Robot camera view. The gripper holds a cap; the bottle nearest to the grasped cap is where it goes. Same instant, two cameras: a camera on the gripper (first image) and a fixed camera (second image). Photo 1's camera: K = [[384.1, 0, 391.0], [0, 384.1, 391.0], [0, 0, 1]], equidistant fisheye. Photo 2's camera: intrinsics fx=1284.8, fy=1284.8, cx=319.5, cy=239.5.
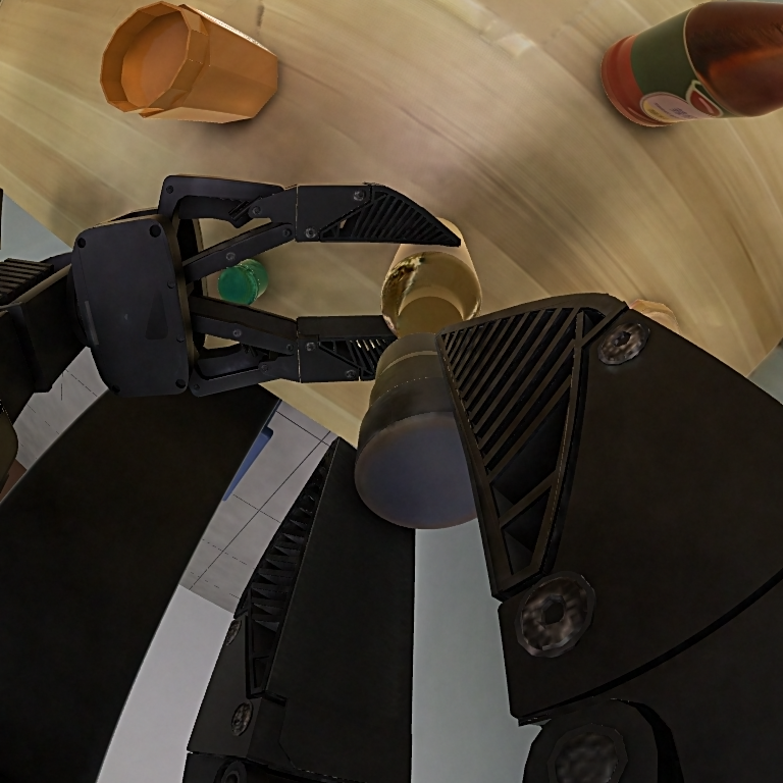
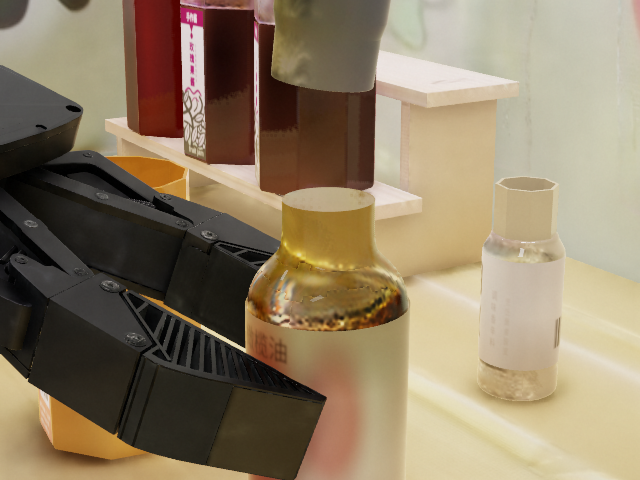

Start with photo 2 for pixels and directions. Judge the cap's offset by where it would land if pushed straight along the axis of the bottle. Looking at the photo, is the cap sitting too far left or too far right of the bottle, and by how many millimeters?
Too far left, 1.9 mm

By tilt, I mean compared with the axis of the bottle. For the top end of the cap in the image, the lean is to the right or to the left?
right
